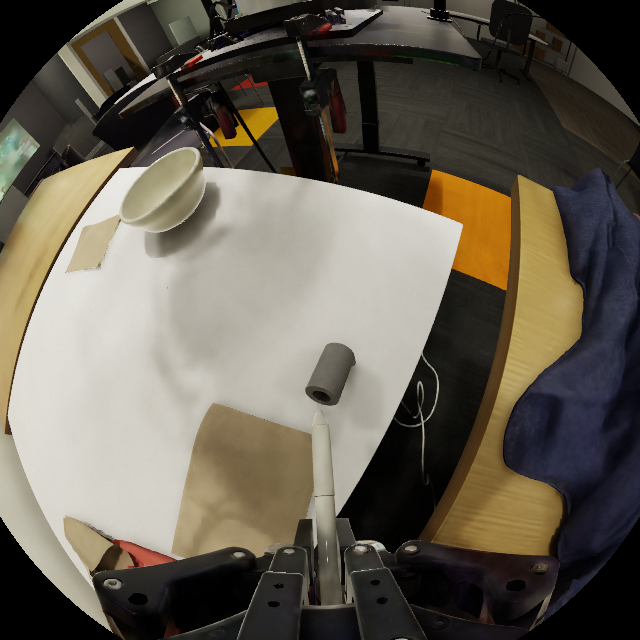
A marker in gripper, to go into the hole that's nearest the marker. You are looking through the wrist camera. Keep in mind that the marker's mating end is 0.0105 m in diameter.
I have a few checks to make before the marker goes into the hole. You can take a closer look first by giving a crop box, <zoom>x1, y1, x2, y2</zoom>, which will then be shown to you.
<zoom>270, 370, 380, 480</zoom>
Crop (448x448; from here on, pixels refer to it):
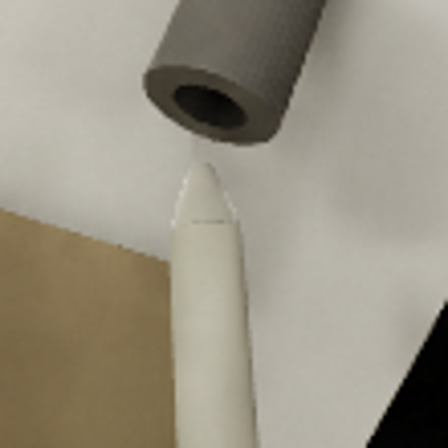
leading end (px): x=201, y=166
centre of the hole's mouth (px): x=209, y=107
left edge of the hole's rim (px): x=173, y=92
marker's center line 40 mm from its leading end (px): x=217, y=429
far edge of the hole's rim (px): x=203, y=123
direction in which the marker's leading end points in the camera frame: [-0.05, -0.71, 0.71]
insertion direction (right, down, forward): [0.35, -0.66, 0.67]
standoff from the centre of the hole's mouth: 10 mm
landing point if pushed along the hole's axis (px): x=223, y=113

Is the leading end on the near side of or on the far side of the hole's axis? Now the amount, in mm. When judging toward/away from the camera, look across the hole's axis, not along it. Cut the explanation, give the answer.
0 mm

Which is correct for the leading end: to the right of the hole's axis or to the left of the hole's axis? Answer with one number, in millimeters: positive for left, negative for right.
-2

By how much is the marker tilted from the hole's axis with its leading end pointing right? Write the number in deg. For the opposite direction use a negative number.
-23

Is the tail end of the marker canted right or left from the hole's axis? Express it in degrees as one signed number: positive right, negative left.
+23
